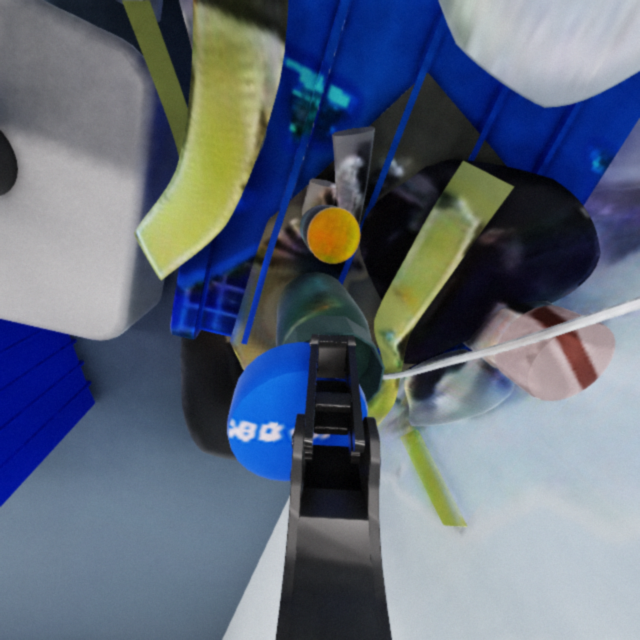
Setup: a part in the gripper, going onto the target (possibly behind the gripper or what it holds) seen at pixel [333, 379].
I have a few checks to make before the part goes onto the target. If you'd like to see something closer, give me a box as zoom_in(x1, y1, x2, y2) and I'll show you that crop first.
zoom_in(90, 230, 440, 580)
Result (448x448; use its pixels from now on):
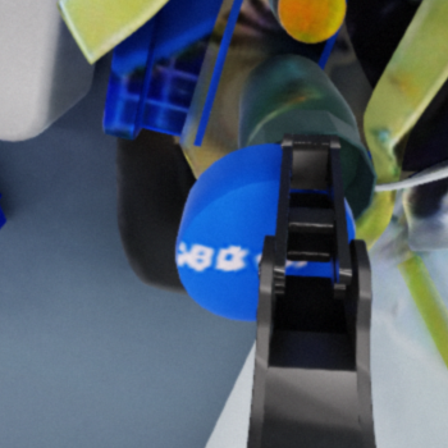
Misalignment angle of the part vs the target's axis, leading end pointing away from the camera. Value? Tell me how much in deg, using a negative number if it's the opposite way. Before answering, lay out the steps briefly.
If it were straight, the part would be seen about 39° from end-on
It's seen about 38° from end-on
Its tail end leans 39 - 38 = 1° towards the camera, so its leading end points away from the camera
=> 1
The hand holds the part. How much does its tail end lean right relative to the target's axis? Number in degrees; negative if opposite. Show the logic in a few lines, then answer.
Leading end at (265, 214)
10 mm back along its center line: (268, 228)
If it were straight, that would be at (266, 228)
The difference has a component of 1.2 px right
At about 2.28 px/mm, that's 1.2 / 2.28 = 0.5 mm
Its tail end leans asin(0.5 / 10) = 3° that way, so its leading end points left
=> 3
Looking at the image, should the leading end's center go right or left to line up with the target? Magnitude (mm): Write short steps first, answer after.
Leading end at (265, 214), target at (311, 190)
Gap along the axis ≈ 8.7 mm
Pushed straight on, it lands at (264, 202)
Its miss has a component of 48.2 px left
Scale that way ≈ 2.04 px/mm
Offset = 48.2 / 2.04 = 23.6 mm
=> 23.6 mm right
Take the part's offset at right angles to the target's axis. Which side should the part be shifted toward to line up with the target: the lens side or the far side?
the lens side
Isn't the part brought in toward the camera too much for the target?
No
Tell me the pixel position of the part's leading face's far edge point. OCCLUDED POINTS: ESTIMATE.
(278, 271)
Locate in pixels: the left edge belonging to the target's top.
(244, 204)
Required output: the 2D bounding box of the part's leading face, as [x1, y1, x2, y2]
[185, 144, 340, 274]
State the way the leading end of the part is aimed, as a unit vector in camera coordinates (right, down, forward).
[-0.18, -0.37, 0.91]
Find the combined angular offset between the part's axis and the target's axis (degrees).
3
